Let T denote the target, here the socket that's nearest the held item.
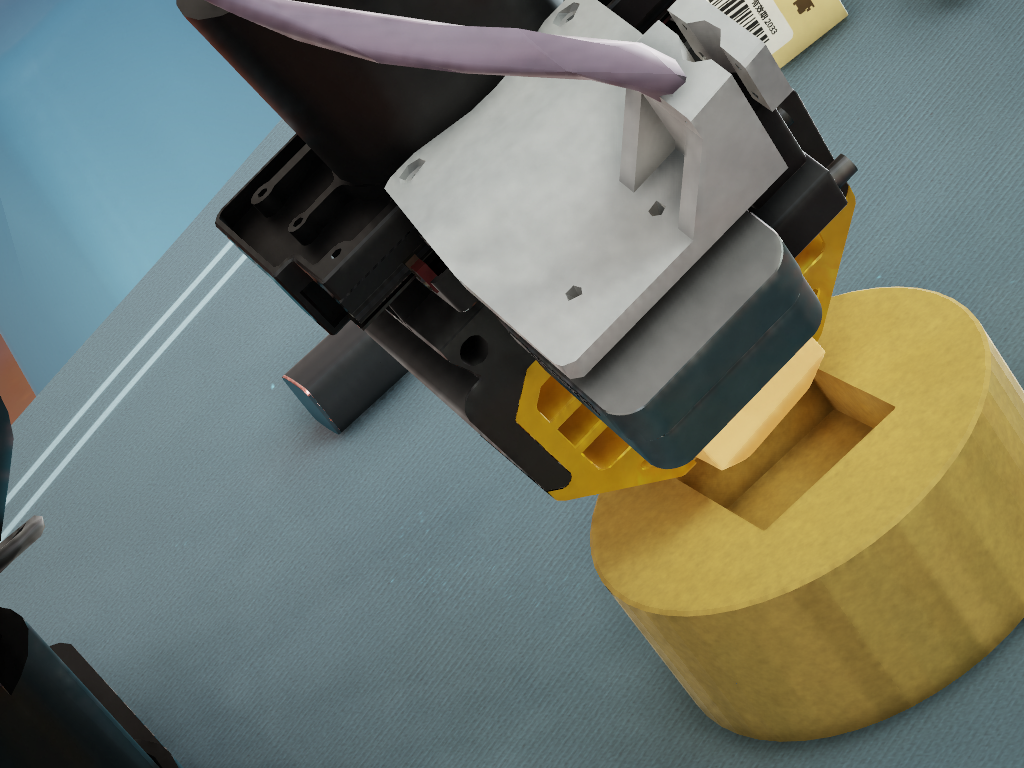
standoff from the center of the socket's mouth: 5.5 mm
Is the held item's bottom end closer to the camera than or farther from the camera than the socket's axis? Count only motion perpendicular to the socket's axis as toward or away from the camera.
farther
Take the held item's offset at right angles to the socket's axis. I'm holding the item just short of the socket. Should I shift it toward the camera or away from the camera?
I should shift it toward the camera.
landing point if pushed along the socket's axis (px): (763, 426)
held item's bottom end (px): (750, 407)
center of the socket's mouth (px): (783, 443)
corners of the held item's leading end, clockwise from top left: (761, 344), (826, 373), (739, 473), (676, 441)
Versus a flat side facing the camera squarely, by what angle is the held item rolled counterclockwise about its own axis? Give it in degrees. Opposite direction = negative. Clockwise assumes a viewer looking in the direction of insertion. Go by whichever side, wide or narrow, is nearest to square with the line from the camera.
11
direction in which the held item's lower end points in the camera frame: [0.63, 0.63, 0.45]
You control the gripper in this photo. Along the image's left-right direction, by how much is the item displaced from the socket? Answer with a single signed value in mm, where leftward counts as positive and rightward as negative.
+1.4 mm
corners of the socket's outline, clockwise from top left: (675, 478), (801, 360), (896, 407), (764, 531)
